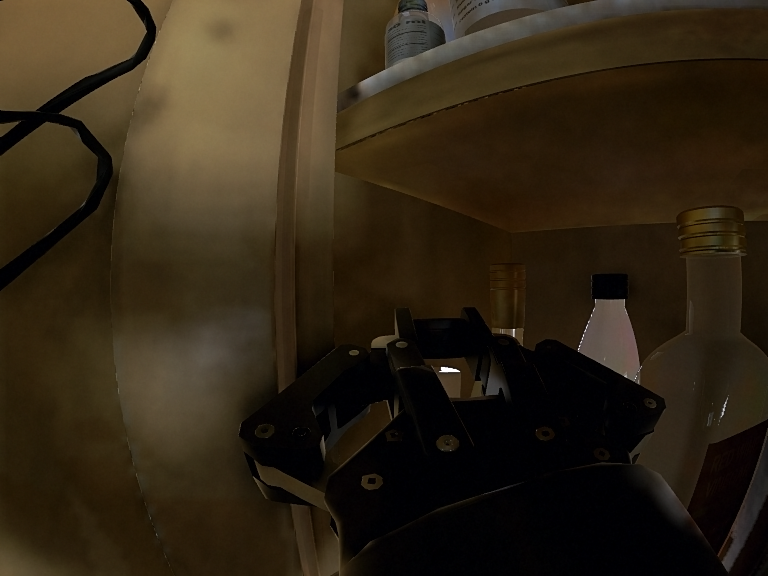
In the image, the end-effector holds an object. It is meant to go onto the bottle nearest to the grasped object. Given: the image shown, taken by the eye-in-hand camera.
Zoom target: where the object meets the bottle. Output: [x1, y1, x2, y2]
[380, 280, 490, 390]
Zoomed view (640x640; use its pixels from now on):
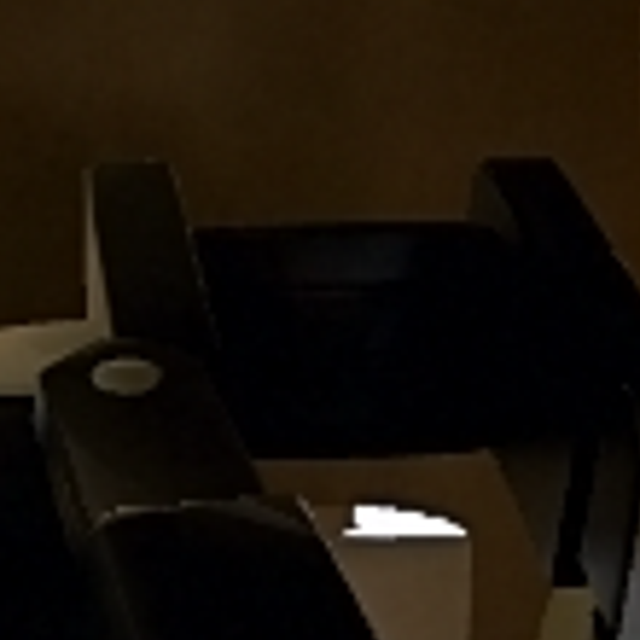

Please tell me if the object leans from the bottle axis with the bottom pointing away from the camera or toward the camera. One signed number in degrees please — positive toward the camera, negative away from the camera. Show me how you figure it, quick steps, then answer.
If it were straight, the object would be seen about 78° from end-on
It's seen about 86° from end-on
Its upper end leans 86 - 78 = 8° away from the camera, so its bottom points toward the camera
Answer: 8

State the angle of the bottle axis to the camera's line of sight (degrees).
75 deg

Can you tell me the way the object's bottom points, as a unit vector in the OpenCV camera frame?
[0.00, 0.99, -0.14]

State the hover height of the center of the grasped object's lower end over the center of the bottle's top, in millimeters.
8.2 mm

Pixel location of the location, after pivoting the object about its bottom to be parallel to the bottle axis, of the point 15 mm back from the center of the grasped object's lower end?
(334, 276)

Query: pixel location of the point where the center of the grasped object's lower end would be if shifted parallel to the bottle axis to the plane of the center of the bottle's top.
(331, 540)

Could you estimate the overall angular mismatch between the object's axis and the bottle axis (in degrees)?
8 deg
